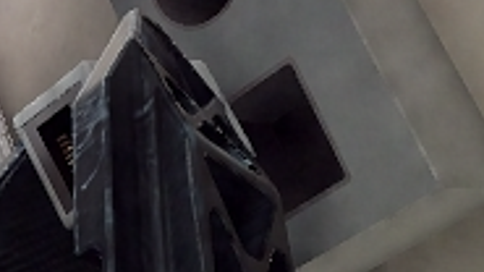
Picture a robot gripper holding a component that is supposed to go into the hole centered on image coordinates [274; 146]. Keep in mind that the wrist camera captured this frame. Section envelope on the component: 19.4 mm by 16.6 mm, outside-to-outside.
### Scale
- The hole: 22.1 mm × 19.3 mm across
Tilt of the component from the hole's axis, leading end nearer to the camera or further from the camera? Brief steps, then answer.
If it were straight, the component would be seen about 37° from end-on
It's seen about 30° from end-on
Its tail end leans 37 - 30 = 7° nearer to the camera, so its leading end points further from the camera
Answer: Further
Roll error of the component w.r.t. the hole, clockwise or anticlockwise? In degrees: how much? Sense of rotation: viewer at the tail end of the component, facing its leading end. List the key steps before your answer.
Across its leading end, its midline runs from (170, 84) to (222, 179)
Matched to the hole, that would run from (171, 84) to (221, 180)
So it's rolled about 1° anticlockwise
Answer: Anticlockwise, 1°
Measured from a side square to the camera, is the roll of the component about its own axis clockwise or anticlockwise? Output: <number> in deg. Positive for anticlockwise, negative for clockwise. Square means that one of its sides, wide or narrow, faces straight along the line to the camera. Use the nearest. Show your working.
Across its leading end, its midline runs from (170, 84) to (222, 179)
Square to the camera, that would run from (189, 76) to (202, 187)
So it's rolled about 25° anticlockwise
Answer: +25
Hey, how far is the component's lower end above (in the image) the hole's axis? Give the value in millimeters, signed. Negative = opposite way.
+1.8
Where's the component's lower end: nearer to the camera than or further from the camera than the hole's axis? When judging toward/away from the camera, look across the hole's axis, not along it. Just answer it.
Further
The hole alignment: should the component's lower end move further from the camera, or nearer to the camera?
Nearer
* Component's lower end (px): (196, 131)
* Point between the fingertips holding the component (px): (105, 71)
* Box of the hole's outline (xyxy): [208, 61, 346, 230]
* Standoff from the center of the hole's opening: 4.2 mm
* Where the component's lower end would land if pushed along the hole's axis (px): (210, 132)
